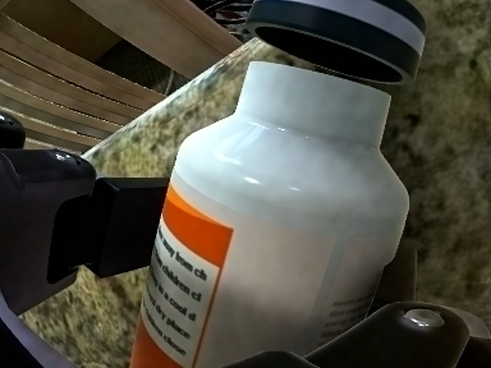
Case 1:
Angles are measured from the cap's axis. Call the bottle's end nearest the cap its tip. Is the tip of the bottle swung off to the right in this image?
No.

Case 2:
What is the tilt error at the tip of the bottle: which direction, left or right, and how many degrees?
Left, 5°

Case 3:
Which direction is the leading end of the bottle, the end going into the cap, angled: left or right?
left
